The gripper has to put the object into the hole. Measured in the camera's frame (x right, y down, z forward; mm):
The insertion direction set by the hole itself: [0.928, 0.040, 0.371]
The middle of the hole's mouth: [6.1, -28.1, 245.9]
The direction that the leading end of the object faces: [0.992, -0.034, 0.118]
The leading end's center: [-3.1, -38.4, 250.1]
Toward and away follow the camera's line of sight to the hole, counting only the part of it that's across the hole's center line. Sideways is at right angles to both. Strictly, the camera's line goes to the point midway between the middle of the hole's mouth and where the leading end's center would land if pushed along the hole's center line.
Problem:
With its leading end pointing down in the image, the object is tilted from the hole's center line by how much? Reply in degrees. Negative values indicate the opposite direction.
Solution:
-6.5

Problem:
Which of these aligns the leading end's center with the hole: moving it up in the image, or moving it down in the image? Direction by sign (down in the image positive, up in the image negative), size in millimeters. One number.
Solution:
9

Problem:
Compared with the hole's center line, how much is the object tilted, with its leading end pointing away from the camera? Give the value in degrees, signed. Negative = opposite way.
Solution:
-14.2

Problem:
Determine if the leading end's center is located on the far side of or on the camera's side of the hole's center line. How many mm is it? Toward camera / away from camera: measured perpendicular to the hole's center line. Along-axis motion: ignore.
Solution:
far side, 9 mm
